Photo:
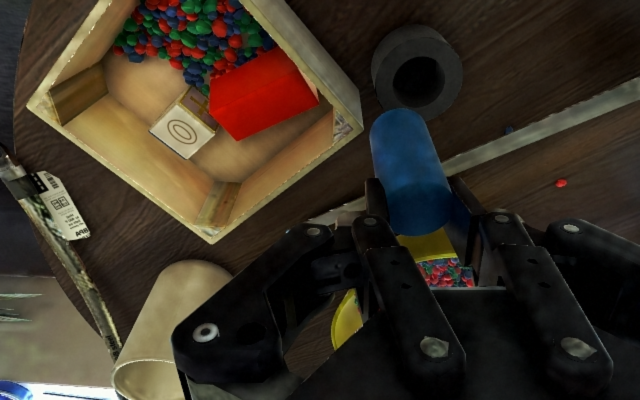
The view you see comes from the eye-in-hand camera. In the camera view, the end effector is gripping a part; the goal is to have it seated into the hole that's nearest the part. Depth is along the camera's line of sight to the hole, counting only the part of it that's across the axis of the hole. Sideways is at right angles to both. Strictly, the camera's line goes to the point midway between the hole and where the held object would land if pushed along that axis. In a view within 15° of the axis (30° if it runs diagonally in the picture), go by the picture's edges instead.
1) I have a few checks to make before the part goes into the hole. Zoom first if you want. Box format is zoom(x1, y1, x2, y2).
zoom(250, 20, 490, 260)
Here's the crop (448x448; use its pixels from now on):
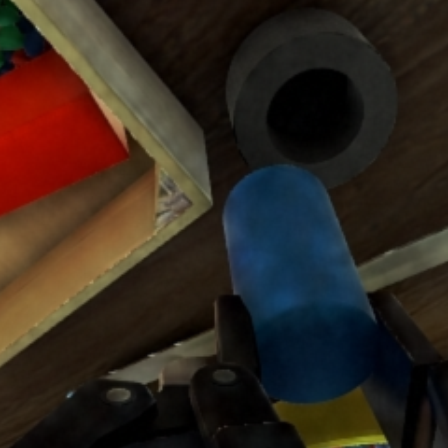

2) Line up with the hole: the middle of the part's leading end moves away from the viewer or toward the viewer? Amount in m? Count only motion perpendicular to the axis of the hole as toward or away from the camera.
Toward, 0.0037 m

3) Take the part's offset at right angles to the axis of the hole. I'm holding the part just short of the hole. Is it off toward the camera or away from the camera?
It's off away from the camera.

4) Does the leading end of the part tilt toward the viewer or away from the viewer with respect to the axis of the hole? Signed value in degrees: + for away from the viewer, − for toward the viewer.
-4

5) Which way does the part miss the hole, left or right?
left

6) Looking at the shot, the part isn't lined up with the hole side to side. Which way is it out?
Left

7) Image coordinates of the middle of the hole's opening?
(314, 117)

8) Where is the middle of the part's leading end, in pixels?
(275, 212)

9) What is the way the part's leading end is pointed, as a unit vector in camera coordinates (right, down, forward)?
[0.02, -0.64, 0.77]

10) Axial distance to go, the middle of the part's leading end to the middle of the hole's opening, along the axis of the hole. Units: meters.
0.0416 m

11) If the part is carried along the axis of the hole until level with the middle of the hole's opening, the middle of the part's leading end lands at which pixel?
(259, 154)

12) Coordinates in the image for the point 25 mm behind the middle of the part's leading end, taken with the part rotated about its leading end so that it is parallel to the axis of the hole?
(288, 257)

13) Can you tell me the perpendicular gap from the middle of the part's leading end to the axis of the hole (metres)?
0.0201 m
